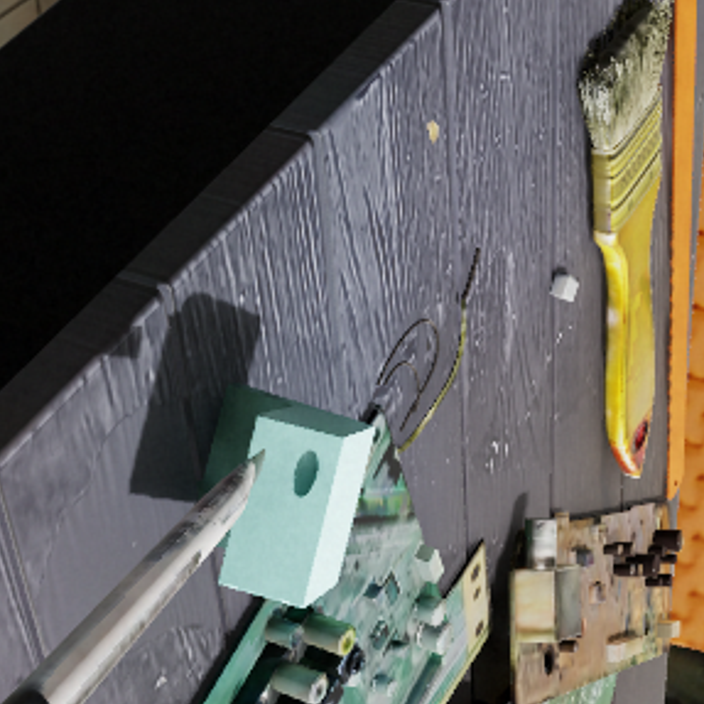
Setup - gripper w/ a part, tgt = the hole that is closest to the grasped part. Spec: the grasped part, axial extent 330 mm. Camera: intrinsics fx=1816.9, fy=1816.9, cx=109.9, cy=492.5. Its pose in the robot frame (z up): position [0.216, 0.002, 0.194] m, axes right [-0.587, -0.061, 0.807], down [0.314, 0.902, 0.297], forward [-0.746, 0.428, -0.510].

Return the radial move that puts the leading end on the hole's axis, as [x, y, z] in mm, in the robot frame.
[-1.4, 1.6, 6.8]

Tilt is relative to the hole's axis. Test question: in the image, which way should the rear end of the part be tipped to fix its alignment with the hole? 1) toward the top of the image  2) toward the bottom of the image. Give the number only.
1

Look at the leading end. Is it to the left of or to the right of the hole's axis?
left

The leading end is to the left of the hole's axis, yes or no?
yes

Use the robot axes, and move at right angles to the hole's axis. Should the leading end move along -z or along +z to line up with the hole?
+z
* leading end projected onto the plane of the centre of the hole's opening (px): (273,458)

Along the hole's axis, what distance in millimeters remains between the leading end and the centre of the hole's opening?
Hard to tell when looking along the axis: roughly 0 to 33 mm. A look from the side would help.
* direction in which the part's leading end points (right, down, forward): [0.24, -0.20, 0.95]
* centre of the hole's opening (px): (305,473)

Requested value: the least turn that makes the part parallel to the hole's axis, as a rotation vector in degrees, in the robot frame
[3, 5, -4]
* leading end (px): (261,462)

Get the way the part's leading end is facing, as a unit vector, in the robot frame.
[-0.91, 0.21, -0.35]

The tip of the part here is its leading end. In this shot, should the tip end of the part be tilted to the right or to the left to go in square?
It should be tilted to the right.

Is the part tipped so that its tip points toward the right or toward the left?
Its tip points toward the left.

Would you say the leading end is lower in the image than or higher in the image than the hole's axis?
higher

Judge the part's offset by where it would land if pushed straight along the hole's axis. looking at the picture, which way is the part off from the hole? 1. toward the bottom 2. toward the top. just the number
2
